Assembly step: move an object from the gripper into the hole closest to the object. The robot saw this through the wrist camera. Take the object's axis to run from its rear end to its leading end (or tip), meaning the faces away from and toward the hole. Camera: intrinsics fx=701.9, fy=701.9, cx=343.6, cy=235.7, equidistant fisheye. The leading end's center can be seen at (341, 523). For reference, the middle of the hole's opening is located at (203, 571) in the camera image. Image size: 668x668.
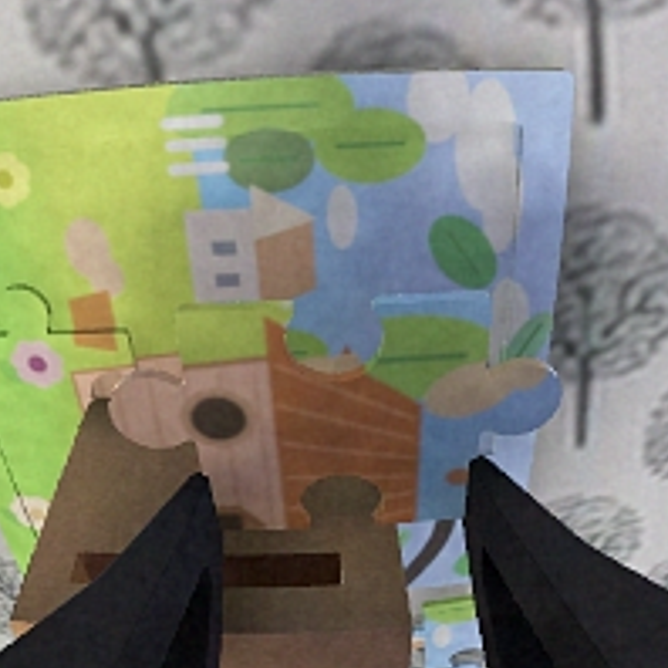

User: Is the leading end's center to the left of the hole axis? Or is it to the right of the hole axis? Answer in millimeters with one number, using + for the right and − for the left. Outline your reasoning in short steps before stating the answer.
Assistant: Leading end at (341, 523), hole at (203, 571)
Gap along the axis ≈ 10.4 mm
Pushed straight in, it lands at (342, 563)
Its miss has a component of 139.9 px to the right
Scale that way ≈ 5.79 px/mm
Offset = 139.9 / 5.79 = 24.2 mm
=> 24.2

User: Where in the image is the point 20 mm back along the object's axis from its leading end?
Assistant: (340, 432)

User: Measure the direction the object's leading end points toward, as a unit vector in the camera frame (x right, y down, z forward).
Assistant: [0.01, 0.91, 0.41]

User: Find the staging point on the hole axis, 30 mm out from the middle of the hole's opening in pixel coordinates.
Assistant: (175, 442)

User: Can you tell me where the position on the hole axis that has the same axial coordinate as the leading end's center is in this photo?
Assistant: (194, 531)

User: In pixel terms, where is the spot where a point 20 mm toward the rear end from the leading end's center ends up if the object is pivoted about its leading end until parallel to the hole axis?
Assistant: (339, 431)
